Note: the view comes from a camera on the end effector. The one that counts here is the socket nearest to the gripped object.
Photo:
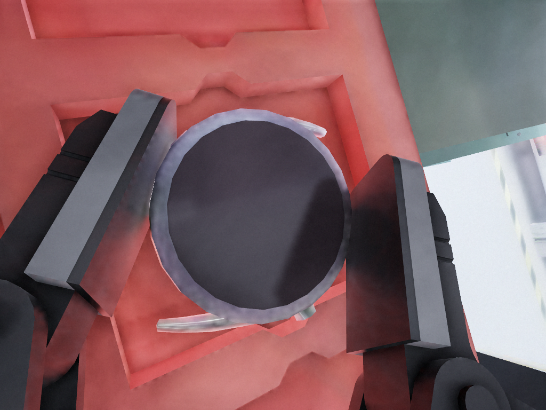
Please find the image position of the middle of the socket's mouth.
(256, 201)
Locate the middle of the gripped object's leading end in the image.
(249, 216)
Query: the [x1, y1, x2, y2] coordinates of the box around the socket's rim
[44, 62, 402, 407]
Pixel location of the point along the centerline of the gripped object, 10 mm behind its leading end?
(264, 211)
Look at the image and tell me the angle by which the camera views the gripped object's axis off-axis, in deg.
20
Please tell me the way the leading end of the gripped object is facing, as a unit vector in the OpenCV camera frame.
[-0.39, 0.13, 0.91]
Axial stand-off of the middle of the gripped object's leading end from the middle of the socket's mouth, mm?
17.5 mm
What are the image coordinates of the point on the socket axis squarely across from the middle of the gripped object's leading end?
(280, 192)
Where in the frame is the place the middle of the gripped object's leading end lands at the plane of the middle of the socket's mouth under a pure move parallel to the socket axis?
(229, 221)
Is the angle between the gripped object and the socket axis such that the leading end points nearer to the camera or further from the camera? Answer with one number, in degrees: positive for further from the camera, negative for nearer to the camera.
0
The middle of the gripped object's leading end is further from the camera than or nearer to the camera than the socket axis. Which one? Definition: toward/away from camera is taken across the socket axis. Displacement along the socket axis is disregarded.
nearer
